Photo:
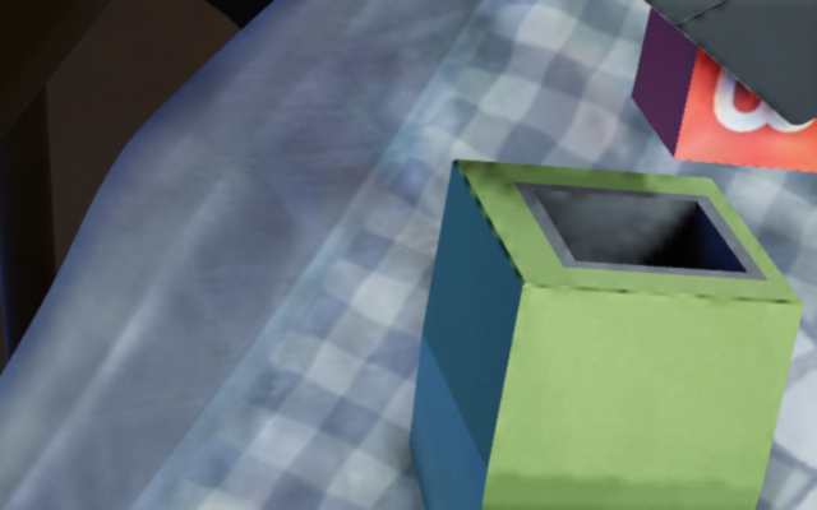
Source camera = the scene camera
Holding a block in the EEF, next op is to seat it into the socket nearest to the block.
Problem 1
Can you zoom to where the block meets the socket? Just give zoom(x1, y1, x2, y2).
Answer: zoom(347, 0, 817, 470)
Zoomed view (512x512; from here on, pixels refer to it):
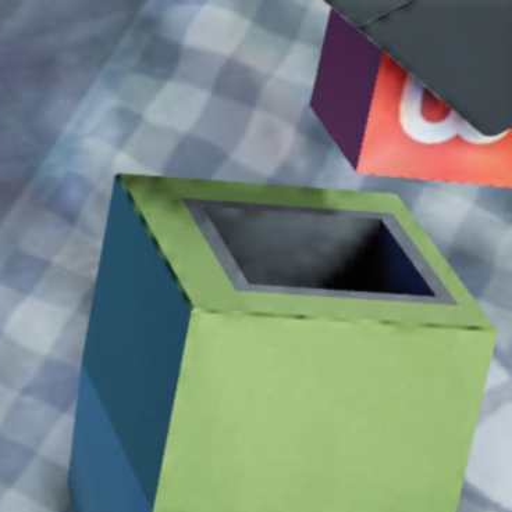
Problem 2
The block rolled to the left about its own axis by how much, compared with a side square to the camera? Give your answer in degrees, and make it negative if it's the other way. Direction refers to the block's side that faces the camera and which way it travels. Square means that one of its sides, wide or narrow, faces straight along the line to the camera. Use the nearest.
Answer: -21
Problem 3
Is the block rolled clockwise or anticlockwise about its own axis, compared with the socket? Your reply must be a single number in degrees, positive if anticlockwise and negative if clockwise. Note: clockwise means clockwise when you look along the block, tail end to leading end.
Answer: -1
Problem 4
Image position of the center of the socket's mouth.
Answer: (317,250)
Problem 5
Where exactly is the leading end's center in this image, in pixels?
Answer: (417,147)
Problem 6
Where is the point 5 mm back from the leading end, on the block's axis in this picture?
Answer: (423,119)
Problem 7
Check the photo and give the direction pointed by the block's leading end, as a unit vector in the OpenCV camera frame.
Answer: [-0.17, 0.91, 0.38]
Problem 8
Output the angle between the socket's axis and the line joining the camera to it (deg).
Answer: 69°
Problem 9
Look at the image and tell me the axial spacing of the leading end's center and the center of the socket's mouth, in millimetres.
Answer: 21 mm
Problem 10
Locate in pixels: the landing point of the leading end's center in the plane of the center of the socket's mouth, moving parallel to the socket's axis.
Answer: (392,264)
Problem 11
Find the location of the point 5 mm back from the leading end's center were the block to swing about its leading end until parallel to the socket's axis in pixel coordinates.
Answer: (423,119)
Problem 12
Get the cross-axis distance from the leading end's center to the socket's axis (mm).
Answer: 13 mm
